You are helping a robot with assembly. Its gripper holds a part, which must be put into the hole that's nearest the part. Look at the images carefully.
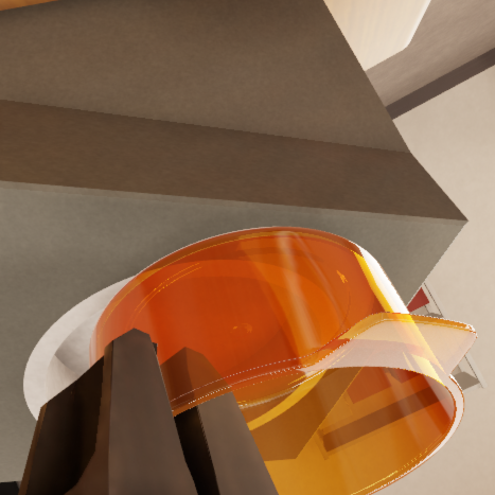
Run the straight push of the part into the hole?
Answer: Not yet. Tilt the part's rear end 2.3 deg toward the viewer, pivoting on its leading end. Move the part 17.4 mm to the left and 19.5 mm away from the viewer. Then guide it straight in.

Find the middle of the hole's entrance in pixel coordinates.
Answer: (188, 374)

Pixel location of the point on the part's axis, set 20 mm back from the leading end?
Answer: (259, 394)

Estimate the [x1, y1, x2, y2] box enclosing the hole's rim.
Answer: [45, 276, 321, 446]

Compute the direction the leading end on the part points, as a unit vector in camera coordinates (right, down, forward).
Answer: [-0.19, -0.71, 0.68]

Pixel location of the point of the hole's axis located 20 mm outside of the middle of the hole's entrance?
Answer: (203, 435)

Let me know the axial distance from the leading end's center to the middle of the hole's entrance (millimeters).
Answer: 3.7

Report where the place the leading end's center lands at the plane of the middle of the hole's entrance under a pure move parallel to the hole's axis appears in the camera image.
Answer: (236, 318)
